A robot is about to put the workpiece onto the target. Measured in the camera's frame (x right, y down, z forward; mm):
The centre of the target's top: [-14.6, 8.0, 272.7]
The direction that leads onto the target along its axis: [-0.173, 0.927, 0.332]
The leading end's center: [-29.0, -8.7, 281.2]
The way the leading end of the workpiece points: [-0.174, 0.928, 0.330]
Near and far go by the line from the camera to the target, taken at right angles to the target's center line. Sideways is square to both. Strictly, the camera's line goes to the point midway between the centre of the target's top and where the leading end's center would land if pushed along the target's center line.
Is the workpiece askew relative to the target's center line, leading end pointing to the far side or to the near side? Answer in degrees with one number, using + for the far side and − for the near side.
-0.1

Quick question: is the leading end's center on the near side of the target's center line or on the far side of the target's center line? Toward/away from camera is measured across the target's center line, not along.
Far side

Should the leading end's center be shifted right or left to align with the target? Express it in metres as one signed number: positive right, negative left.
+0.0162
